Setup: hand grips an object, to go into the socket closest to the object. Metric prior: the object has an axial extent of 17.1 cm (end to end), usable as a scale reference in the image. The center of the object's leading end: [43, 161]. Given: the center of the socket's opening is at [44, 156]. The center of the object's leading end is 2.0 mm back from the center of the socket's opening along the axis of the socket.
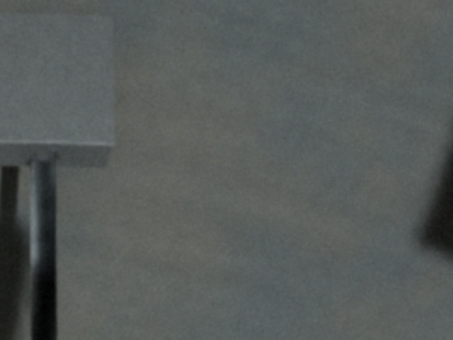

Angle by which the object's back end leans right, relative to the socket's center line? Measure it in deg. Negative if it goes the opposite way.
0
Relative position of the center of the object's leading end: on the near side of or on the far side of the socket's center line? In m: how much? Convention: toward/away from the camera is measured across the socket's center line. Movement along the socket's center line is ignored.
0.0021 m to the near side
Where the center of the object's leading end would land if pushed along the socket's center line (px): [43, 153]
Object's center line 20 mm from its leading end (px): [42, 247]
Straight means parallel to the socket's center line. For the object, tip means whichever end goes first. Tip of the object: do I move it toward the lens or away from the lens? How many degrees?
Away from the lens, 4°
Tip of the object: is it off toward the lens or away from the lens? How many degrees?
Toward the lens, 4°
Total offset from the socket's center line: 0.0021 m
